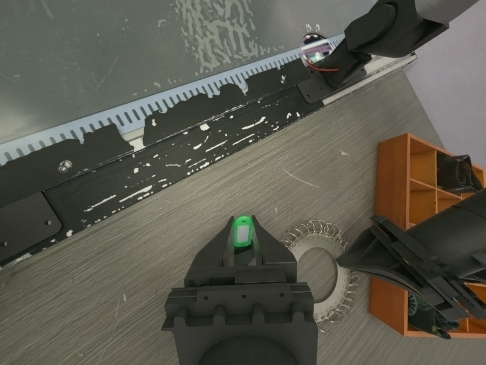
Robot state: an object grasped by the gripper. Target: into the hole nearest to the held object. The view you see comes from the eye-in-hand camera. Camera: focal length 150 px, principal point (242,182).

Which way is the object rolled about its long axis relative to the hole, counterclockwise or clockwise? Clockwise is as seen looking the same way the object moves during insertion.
clockwise

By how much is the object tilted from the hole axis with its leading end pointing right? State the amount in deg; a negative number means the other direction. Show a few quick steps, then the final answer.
Leading end at (242,246)
30 mm back along its center line: (243,229)
If it were straight, that would be at (240,229)
The difference has a component of 2.4 px right
At about 0.85 px/mm, that's 2.4 / 0.85 = 2.8 mm
Its back end leans asin(2.8 / 30) = 5° that way, so its leading end points left
Final answer: -5

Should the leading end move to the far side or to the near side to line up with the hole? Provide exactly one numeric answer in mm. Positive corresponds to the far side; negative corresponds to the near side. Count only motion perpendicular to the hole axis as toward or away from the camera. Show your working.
Leading end at (242,246), hole at (241,249)
Gap along the axis ≈ 3.5 mm
Pushed straight in, it lands at (242,247)
Its miss has a component of 2.0 px to the far side
Scale that way ≈ 0.69 px/mm
Offset = 2.0 / 0.69 = 2.9 mm
Final answer: -2.9

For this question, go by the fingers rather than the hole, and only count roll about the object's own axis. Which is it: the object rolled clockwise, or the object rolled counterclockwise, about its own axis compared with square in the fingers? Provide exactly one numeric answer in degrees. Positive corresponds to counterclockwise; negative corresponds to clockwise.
7

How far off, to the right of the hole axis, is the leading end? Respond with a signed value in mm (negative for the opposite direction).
0.7

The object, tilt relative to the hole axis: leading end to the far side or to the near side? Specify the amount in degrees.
0°
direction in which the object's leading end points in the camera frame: [-0.04, 0.86, 0.50]
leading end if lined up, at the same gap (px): (241,248)
